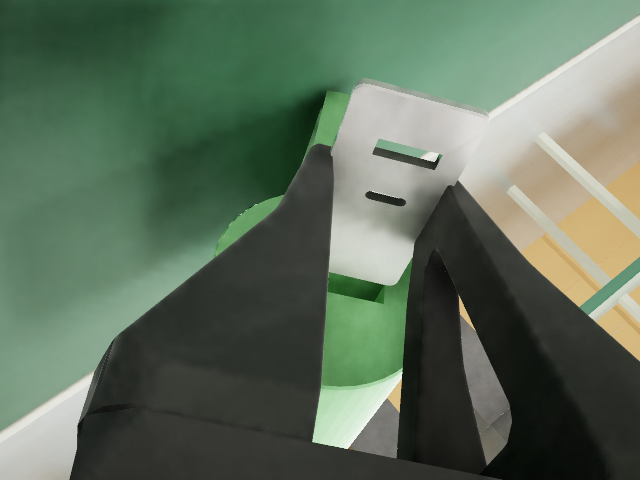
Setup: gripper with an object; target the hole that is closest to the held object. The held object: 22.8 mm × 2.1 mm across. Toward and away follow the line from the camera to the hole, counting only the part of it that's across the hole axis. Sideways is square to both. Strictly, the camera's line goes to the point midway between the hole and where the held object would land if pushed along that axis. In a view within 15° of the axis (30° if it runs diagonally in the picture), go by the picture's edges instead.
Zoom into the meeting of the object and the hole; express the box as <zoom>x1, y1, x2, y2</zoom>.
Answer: <zoom>140, 40, 470, 370</zoom>
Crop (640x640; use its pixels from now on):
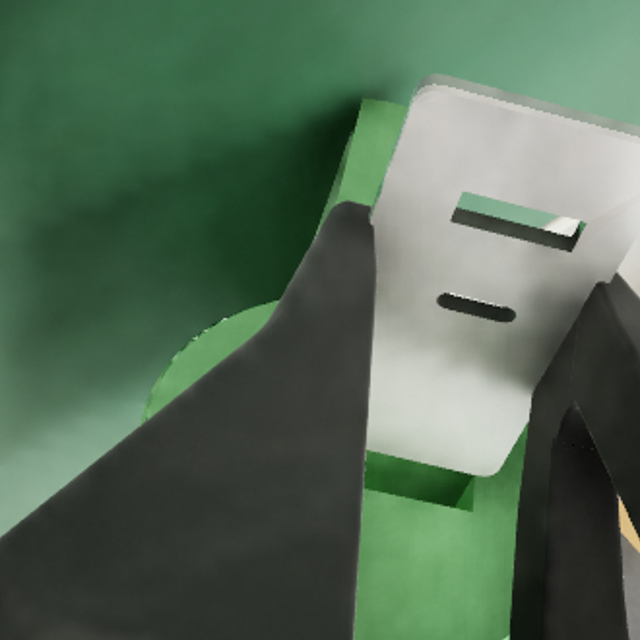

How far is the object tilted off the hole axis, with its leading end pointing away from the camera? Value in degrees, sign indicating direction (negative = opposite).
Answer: 1

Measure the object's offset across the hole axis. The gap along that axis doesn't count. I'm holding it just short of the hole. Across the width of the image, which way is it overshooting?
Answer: To the right.

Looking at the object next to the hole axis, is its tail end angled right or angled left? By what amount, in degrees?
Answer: left, 1°

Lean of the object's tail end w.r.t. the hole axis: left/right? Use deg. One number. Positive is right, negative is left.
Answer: -1

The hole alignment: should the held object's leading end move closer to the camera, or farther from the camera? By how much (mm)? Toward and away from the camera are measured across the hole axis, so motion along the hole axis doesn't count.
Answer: closer, 2 mm

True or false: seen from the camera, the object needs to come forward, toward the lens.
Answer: True
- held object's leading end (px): (395, 448)
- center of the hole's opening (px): (362, 468)
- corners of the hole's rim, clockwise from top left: (251, 424), (474, 473), (473, 512), (244, 462)
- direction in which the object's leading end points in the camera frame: [-0.23, 0.58, 0.78]
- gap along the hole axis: 3 mm
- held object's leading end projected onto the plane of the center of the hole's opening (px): (388, 462)
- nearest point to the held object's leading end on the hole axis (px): (368, 455)
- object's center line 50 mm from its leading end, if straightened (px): (560, 117)
